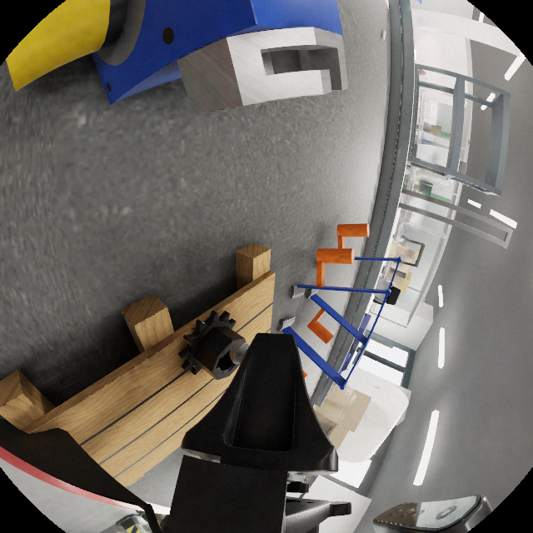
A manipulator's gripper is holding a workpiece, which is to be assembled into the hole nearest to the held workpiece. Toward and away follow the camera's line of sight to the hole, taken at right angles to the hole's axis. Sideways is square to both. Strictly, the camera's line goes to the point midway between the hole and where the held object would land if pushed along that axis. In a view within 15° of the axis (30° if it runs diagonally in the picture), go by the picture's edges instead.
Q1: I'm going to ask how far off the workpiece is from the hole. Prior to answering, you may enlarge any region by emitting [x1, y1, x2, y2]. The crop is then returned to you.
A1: [170, 290, 270, 390]
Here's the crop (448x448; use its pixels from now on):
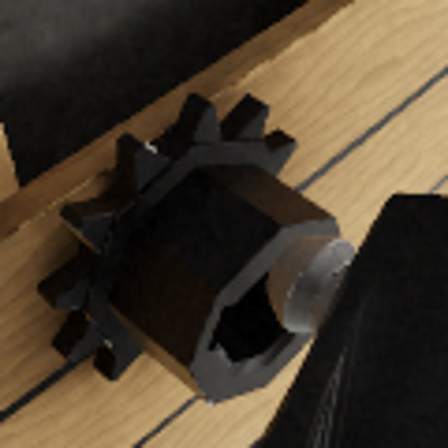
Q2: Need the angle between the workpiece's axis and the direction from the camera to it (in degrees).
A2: 63 deg
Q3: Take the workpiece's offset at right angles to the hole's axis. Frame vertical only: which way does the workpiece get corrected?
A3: Toward the bottom
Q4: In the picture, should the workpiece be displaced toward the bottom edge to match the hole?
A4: Yes
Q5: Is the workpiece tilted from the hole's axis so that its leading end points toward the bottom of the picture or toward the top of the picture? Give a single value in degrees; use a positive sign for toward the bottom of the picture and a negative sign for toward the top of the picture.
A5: +1
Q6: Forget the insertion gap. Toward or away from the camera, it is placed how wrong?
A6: Too much toward the camera
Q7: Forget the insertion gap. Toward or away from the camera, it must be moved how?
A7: Away from the camera
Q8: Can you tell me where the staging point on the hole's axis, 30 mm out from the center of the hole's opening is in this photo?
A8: [412, 416]
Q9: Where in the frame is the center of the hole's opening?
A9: [267, 315]
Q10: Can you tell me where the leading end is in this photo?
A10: [290, 267]
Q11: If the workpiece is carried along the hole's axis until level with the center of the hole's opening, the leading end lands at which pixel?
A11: [260, 246]
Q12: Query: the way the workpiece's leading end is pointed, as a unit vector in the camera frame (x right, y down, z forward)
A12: [-0.81, -0.32, 0.50]
